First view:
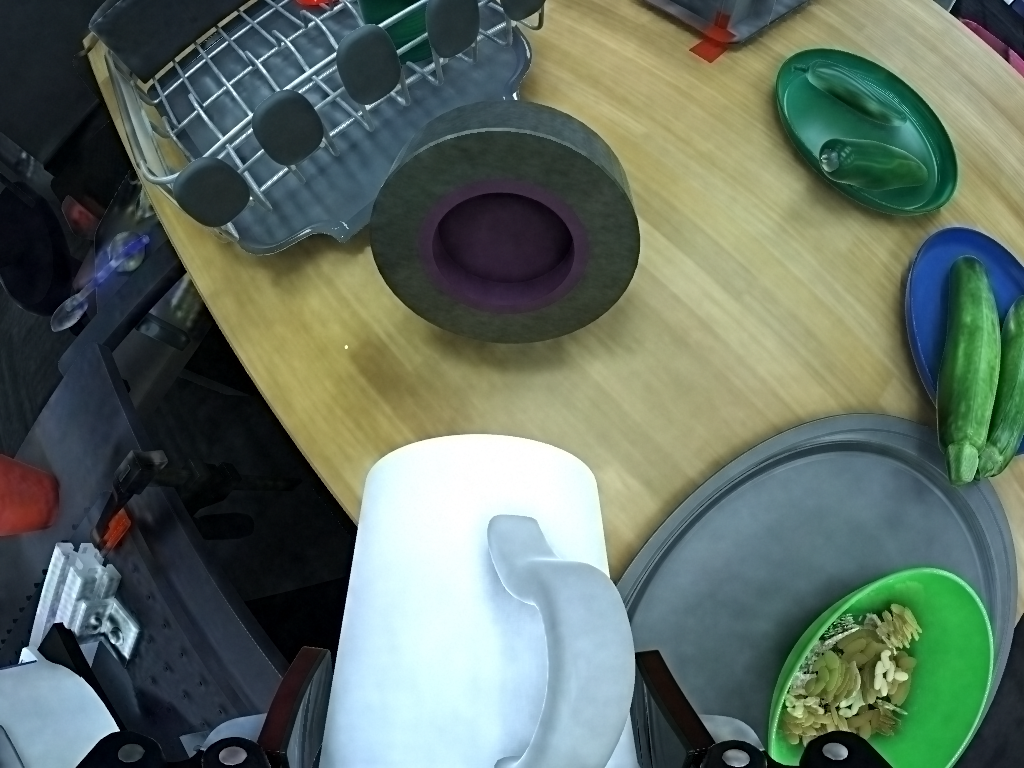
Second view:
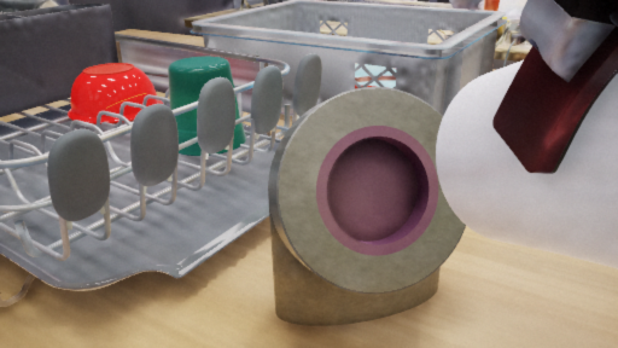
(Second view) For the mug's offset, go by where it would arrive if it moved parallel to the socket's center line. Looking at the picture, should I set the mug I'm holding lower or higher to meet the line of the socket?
lower
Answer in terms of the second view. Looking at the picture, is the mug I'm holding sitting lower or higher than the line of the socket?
higher
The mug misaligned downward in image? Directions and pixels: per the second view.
No
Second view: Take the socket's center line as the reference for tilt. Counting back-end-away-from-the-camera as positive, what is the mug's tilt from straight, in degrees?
5 degrees
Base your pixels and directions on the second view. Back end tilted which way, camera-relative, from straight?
Away from the camera.
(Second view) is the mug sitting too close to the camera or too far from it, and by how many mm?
too far from the camera, 3 mm
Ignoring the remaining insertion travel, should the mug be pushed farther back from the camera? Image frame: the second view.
No.
